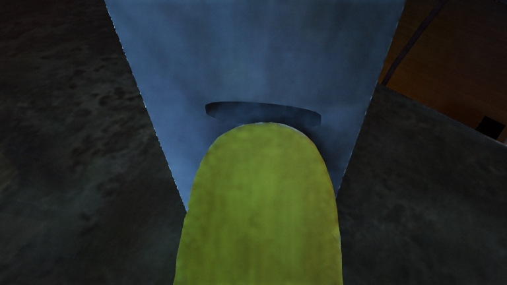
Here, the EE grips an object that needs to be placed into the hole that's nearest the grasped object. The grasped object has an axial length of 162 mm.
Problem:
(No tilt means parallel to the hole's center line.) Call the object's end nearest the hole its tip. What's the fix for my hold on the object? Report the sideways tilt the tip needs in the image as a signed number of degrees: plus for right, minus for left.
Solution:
7.8°
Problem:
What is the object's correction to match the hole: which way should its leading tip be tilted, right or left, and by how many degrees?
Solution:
Right, 7.8 degrees
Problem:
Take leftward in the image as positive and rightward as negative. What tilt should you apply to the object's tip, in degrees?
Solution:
-7.8°
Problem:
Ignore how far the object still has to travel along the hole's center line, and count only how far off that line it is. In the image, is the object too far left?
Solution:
No
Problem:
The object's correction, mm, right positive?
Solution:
-0.7 mm
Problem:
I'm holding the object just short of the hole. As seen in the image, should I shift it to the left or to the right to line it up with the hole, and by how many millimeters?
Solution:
To the left, 0.7 mm
